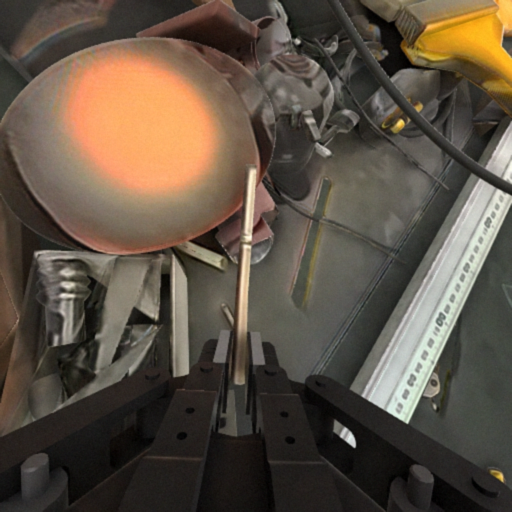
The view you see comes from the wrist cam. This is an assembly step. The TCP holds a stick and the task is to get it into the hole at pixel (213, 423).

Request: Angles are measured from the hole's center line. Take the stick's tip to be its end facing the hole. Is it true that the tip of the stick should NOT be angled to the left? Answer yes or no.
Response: yes
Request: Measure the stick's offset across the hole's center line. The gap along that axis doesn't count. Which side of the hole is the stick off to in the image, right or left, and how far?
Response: Right, 13.3 mm
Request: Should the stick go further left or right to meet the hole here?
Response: left
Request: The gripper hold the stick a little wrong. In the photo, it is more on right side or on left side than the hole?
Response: Right side
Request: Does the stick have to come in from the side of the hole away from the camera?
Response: Yes
